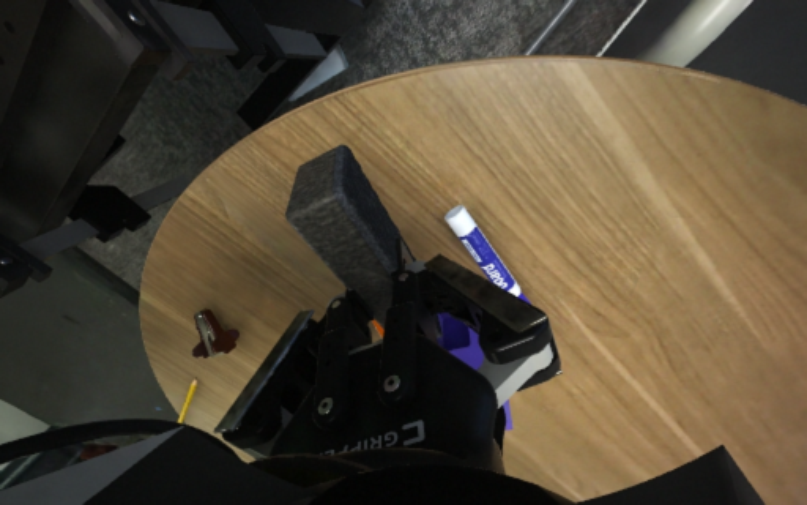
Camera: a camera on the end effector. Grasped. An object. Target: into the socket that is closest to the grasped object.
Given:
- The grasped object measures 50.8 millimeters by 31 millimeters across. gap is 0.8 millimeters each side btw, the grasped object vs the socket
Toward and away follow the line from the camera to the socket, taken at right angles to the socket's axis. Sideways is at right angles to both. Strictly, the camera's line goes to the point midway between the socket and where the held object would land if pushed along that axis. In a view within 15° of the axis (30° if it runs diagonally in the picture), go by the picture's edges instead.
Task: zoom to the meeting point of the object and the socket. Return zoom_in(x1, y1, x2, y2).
zoom_in(160, 130, 530, 500)
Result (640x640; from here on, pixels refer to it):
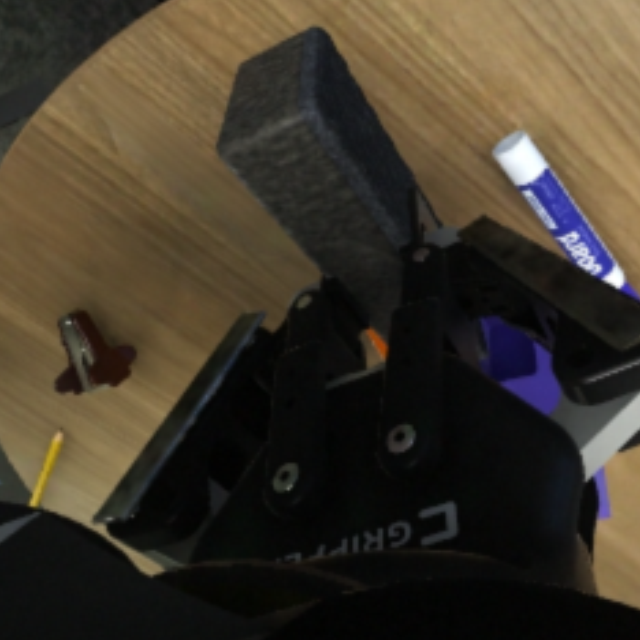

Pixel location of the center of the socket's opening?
(496, 327)

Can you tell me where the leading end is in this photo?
(445, 321)

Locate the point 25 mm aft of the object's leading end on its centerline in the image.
(421, 287)

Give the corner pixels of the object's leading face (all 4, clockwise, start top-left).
(407, 289), (467, 265), (491, 359), (420, 384)

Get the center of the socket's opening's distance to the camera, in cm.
25.9 cm

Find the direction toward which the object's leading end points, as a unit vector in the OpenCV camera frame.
[0.41, 0.66, 0.63]

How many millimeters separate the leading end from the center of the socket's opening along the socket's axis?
27.6 mm

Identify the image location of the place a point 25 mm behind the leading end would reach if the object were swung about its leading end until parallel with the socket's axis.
(420, 287)

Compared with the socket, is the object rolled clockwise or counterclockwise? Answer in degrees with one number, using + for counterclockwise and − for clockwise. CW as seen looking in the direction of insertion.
10

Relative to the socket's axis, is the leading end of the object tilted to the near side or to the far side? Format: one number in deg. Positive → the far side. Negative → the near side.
0

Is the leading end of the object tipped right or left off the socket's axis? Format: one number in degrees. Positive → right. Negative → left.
-1

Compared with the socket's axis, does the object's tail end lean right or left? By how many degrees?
right, 1°

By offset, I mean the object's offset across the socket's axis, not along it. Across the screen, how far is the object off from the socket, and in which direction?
16.3 mm to the left

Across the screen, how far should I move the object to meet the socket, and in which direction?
16.3 mm to the right

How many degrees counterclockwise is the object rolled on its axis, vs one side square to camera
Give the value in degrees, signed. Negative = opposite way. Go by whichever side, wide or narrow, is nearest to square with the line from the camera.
-20

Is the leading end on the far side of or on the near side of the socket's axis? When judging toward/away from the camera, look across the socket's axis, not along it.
near side
